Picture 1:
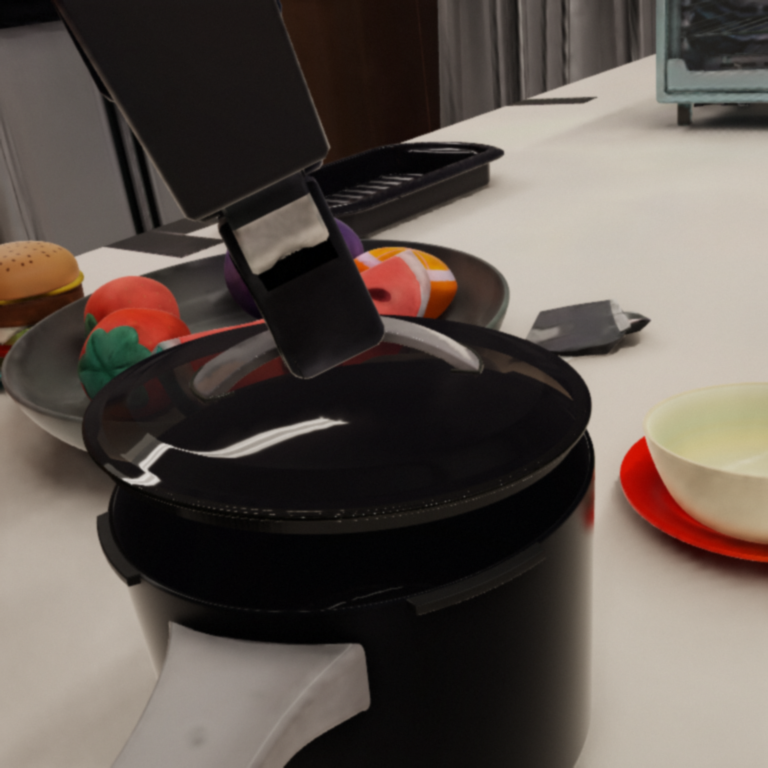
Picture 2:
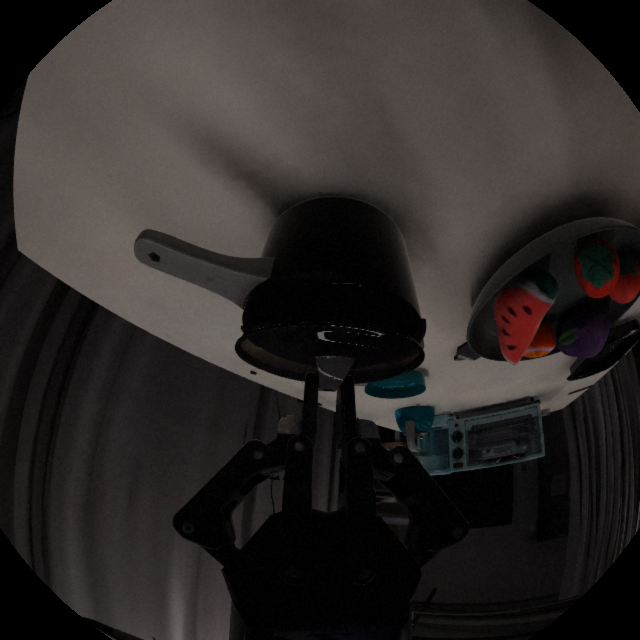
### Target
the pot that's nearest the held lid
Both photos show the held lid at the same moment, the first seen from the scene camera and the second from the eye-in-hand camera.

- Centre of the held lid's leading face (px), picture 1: (339, 410)
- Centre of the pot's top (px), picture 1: (348, 457)
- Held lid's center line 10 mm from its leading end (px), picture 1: (337, 369)
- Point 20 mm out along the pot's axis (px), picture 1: (336, 380)
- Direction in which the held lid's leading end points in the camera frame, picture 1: [0.03, 0.93, 0.38]
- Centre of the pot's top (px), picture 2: (331, 337)
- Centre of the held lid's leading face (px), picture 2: (329, 355)
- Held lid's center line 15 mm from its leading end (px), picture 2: (328, 379)
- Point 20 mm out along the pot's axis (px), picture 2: (329, 366)
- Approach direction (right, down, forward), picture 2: [0.07, -0.86, 0.51]
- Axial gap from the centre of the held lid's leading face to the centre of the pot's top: 12.8 mm
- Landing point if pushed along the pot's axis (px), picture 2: (330, 336)
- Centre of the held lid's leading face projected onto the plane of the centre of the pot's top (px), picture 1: (347, 458)

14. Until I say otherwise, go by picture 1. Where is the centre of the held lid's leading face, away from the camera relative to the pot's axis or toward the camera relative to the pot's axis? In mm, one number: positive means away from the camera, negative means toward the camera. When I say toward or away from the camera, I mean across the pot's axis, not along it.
-0.6

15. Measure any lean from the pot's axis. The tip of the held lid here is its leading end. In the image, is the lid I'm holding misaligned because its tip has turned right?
No

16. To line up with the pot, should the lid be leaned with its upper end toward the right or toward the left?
Its upper end should be leaned toward the left.

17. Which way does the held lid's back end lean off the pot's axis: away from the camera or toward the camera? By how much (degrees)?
Away, 2 deg
